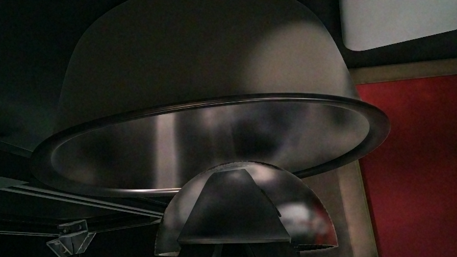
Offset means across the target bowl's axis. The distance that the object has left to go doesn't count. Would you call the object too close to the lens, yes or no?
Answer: Yes

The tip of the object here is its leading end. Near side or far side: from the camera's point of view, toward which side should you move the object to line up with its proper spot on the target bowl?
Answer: Far side

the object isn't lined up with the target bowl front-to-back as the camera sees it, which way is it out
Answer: forward, toward the camera

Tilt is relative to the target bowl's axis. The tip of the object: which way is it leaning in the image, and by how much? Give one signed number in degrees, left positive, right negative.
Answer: -4°

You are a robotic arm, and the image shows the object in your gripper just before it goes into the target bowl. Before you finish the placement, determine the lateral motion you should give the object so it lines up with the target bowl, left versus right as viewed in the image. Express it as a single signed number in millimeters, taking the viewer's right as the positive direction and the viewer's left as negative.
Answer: -9.3 mm
